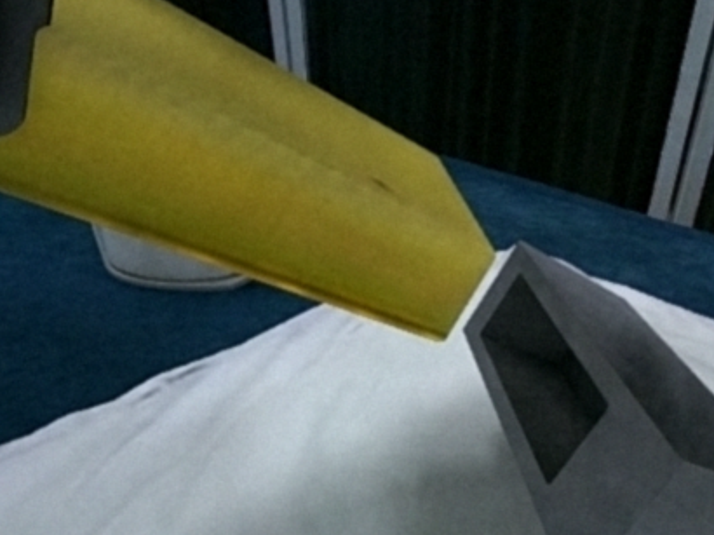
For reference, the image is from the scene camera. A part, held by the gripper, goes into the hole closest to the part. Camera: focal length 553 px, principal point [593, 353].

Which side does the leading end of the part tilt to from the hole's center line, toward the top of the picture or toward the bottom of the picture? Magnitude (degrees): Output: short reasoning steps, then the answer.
Leading end at [441, 236]
50 mm back along its center line: [219, 131]
If it were straight, that would be at [222, 124]
The difference has a component of 7.4 px toward the bottom of the picture
At about 4.91 px/mm, that's 7.4 / 4.91 = 1.5 mm
Its rear end leans asin(1.5 / 50) = 2° that way, so its leading end points toward the top of the picture
So: 2 degrees up
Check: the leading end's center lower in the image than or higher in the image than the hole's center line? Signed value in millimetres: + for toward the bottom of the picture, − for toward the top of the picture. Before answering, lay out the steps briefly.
Leading end at [441, 236], hole at [531, 363]
Gap along the axis ≈ 33.9 mm
Pushed straight in, it lands at [544, 289]
Its miss has a component of 72.1 px toward the top of the picture
Scale that way ≈ 3.48 px/mm
Offset = 72.1 / 3.48 = 20.7 mm
So: -20.7
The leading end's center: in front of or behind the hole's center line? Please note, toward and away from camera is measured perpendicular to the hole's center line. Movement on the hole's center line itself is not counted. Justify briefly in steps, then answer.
Leading end at [441, 236], hole at [531, 363]
Gap along the axis ≈ 33.9 mm
Pushed straight in, it lands at [544, 289]
Its miss has a component of 19.6 px away from the viewer
Scale that way ≈ 1.78 px/mm
Offset = 19.6 / 1.78 = 11.0 mm
So: behind
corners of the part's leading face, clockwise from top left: [439, 156], [500, 256], [444, 346], [402, 223]
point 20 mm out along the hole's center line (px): [470, 338]
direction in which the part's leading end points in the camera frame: [0.73, 0.30, 0.61]
